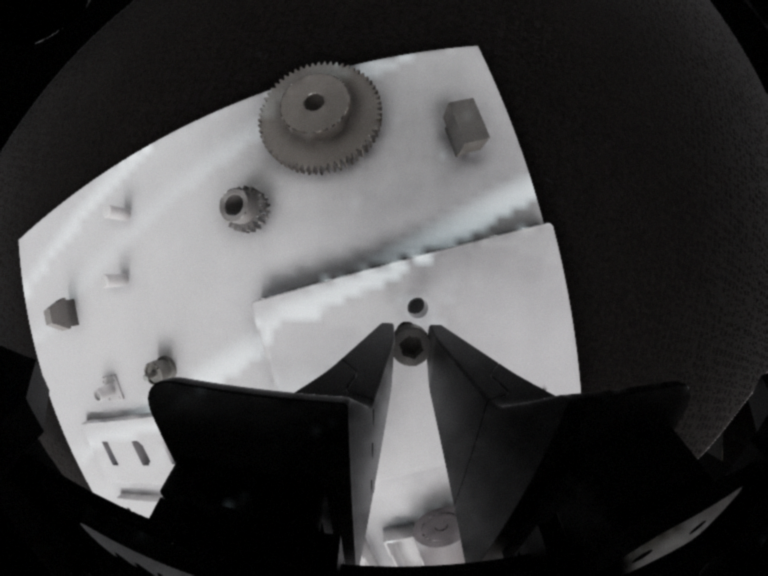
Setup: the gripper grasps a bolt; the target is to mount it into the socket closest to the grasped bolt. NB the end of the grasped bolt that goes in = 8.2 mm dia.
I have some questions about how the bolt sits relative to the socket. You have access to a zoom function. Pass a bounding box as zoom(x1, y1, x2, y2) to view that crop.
zoom(350, 270, 450, 370)
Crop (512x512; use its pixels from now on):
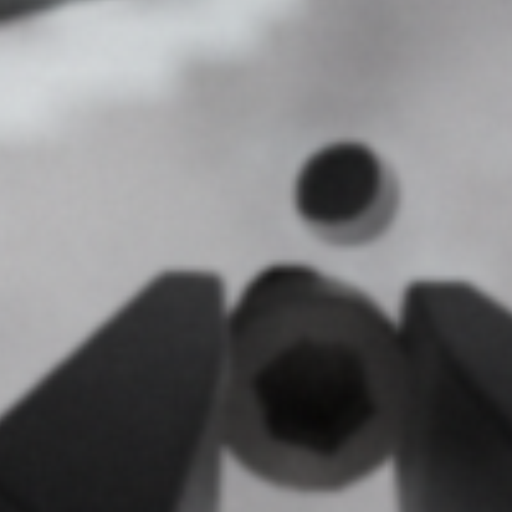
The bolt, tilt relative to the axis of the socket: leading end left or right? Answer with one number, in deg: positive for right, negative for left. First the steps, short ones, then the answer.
Leading end at (288, 315)
20 mm back along its center line: (305, 367)
If it were straight, that would be at (309, 371)
The difference has a component of 3.6 px left
At about 14.97 px/mm, that's 3.6 / 14.97 = 0.2 mm
Its rear end leans asin(0.2 / 20) = 1° that way, so its leading end points right
=> 1
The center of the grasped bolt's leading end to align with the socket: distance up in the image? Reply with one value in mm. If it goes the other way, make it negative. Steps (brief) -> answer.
Leading end at (288, 315), socket at (347, 193)
Gap along the axis ≈ 14.9 mm
Pushed straight in, it lands at (276, 283)
Its miss has a component of 89.8 px down in the image
Scale that way ≈ 11.41 px/mm
Offset = 89.8 / 11.41 = 7.9 mm
=> 7.9
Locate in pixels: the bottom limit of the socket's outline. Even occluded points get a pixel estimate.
(347, 245)
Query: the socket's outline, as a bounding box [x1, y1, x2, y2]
[296, 141, 399, 244]
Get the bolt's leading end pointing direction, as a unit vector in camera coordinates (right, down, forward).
[0.01, -0.04, 1.00]
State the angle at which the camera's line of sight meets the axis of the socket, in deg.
9
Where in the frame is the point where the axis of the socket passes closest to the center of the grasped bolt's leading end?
(368, 215)
